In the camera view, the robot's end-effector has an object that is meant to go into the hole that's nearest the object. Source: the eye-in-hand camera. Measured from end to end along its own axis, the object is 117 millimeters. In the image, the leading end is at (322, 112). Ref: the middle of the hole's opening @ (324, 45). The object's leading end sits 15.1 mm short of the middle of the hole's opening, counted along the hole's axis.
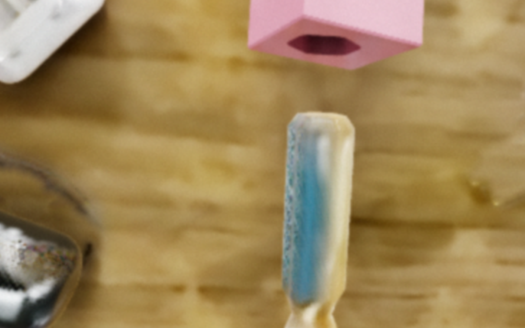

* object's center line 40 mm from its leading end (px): (312, 296)
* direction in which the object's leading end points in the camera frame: [0.06, -0.98, -0.18]
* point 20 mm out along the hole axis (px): (319, 138)
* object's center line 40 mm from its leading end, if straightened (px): (311, 312)
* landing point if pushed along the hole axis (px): (326, 40)

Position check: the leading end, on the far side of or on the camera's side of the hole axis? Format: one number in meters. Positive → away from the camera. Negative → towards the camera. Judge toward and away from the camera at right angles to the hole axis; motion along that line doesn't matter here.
-0.004

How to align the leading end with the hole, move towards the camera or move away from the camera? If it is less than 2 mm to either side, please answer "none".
away

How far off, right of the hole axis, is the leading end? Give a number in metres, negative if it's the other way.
0.000

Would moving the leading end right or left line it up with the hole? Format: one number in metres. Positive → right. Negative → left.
0.000

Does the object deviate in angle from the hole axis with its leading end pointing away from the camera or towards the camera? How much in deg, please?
towards, 15°
